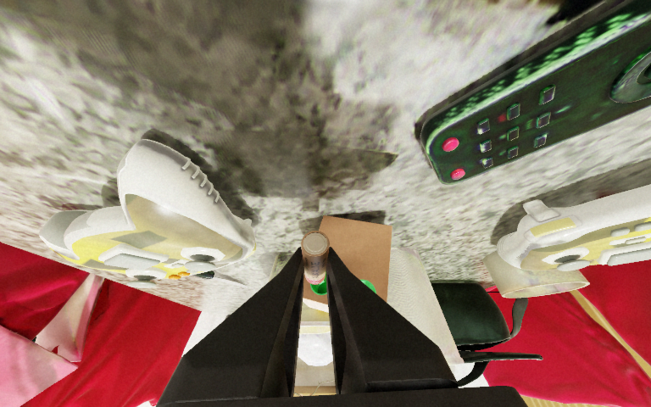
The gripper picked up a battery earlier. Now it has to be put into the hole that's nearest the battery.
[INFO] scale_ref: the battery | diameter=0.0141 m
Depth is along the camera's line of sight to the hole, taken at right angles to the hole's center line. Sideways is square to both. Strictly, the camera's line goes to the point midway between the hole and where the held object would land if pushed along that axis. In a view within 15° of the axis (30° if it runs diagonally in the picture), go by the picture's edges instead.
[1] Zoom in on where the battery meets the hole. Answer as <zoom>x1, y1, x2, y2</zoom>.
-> <zoom>260, 230, 360, 330</zoom>
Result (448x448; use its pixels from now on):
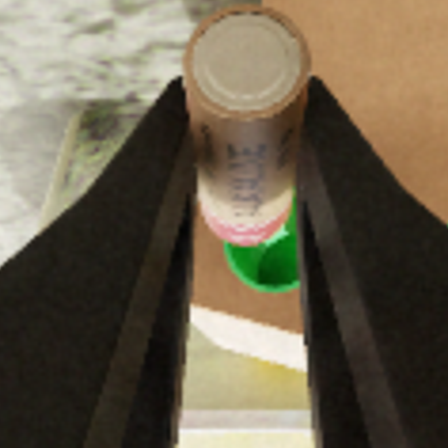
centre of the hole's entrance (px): (276, 234)
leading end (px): (246, 200)
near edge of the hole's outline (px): (300, 279)
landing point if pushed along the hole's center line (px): (257, 219)
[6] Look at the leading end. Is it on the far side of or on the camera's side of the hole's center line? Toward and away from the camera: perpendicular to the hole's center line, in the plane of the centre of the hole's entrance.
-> far side
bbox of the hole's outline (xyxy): [228, 185, 324, 286]
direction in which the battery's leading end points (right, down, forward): [-0.04, 0.61, 0.79]
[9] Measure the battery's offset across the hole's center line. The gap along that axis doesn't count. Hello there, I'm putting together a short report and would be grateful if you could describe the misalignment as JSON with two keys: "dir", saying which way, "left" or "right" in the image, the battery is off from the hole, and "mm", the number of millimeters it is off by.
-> {"dir": "left", "mm": 1.6}
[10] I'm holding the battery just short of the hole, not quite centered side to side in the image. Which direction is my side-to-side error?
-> Leftward.
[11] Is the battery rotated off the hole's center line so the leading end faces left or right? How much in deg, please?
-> left, 9°
